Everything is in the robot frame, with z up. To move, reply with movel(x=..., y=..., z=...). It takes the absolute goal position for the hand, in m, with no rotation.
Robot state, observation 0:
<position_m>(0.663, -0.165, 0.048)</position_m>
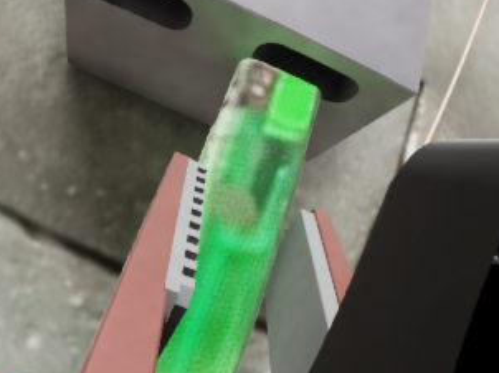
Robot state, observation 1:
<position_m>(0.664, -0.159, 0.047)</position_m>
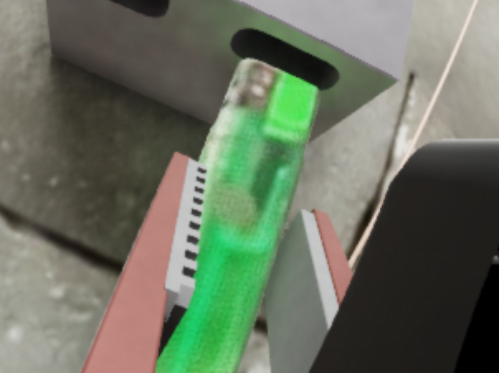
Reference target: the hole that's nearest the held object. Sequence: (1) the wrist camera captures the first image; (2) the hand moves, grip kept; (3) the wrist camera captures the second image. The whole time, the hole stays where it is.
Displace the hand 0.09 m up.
movel(x=0.664, y=-0.159, z=0.137)
